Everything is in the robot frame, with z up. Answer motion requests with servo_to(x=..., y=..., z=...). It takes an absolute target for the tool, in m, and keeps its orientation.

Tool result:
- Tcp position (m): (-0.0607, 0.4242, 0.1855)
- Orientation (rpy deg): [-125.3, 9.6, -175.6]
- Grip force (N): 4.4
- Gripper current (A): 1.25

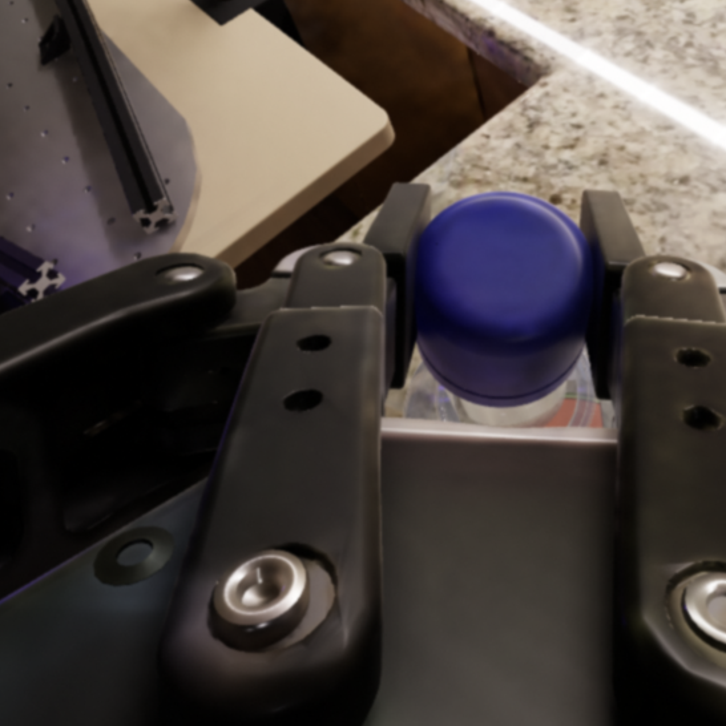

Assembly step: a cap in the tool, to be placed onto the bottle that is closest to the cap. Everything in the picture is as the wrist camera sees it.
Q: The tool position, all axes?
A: (-0.0607, 0.4242, 0.1855)
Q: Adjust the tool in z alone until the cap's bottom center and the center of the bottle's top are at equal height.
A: servo_to(x=-0.0607, y=0.4242, z=0.1805)
